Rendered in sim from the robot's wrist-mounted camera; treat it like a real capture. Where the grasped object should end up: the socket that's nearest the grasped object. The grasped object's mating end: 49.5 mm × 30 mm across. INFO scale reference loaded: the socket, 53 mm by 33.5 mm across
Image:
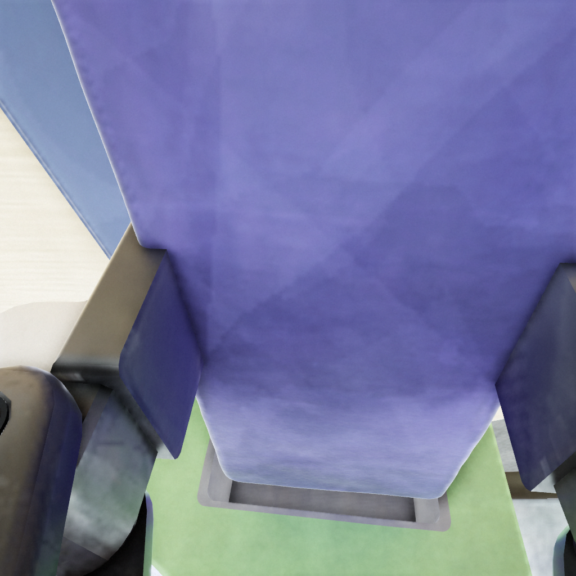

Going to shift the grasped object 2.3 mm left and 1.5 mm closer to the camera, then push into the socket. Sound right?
Yes. It's already straight, so go ahead.
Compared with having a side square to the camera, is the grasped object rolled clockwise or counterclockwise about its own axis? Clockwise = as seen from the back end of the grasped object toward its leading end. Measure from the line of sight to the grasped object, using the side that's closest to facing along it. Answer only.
Counterclockwise
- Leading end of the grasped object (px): [331, 431]
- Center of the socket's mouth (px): [322, 440]
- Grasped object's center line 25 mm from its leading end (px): [336, 374]
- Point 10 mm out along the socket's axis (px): [322, 420]
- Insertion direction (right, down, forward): [0.05, 0.72, 0.69]
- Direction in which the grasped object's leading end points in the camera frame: [0.04, 0.72, 0.70]
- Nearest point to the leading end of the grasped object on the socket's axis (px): [322, 436]
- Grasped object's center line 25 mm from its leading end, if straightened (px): [334, 374]
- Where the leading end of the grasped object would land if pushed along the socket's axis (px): [331, 435]
